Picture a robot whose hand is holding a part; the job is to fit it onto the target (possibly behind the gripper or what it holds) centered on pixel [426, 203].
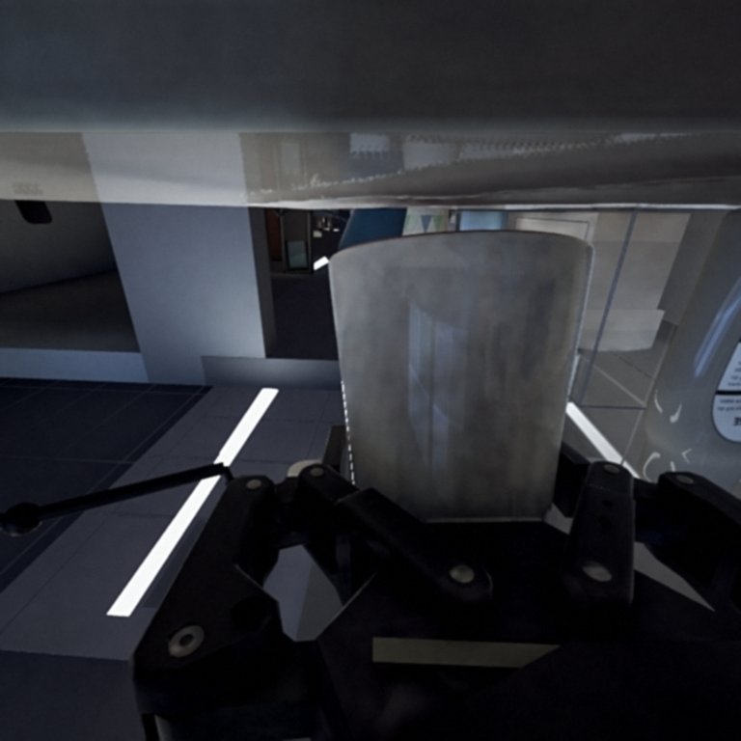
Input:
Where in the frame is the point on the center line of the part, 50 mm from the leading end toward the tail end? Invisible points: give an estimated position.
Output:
(448, 393)
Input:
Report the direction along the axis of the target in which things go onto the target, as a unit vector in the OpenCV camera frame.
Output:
[0.01, -0.91, -0.41]
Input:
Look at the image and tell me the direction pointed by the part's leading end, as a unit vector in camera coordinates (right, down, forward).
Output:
[-0.01, -0.99, -0.15]
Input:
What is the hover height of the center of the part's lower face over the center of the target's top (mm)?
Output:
17.8 mm
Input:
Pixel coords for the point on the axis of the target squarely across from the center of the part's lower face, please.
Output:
(422, 256)
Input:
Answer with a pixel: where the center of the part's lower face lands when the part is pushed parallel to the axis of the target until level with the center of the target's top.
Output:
(456, 203)
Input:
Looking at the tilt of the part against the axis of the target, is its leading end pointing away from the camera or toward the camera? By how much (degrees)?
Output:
away, 15°
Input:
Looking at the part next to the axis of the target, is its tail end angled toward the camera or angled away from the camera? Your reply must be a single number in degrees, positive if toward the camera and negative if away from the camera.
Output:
15
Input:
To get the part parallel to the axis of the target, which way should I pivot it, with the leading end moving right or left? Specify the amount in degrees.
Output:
right, 4°
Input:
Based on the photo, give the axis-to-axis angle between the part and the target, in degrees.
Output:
16°
